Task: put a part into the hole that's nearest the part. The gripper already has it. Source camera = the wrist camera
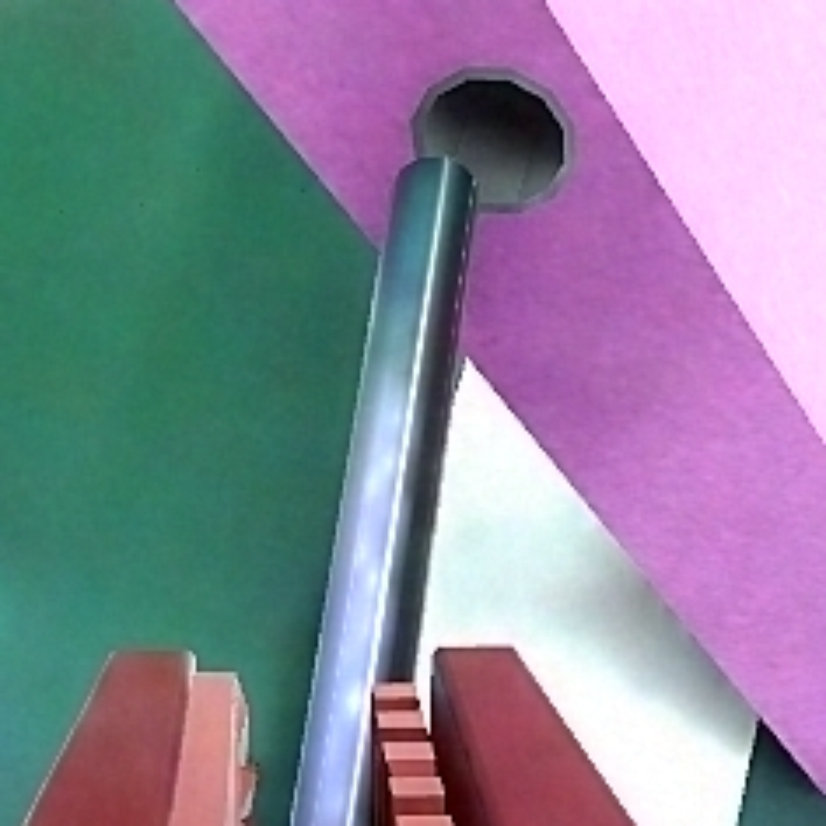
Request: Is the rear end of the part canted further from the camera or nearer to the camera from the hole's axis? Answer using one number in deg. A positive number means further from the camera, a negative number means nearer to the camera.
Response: -1
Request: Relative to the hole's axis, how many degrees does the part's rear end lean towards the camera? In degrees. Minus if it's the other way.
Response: 1
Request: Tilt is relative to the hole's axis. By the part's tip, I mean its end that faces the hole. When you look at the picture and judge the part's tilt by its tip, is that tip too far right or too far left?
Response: The tip is too far left.
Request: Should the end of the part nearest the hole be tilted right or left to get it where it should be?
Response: right
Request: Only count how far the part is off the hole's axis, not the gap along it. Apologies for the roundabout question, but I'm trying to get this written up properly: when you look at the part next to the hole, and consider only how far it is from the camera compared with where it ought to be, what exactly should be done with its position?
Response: Move it closer to the camera
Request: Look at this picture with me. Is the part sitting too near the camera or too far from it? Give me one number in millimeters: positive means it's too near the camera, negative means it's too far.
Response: -1.9 mm
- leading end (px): [437, 180]
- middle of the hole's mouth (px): [493, 143]
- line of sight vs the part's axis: 42 degrees
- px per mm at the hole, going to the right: 15.9
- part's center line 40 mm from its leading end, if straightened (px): [274, 717]
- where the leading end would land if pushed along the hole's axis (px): [444, 154]
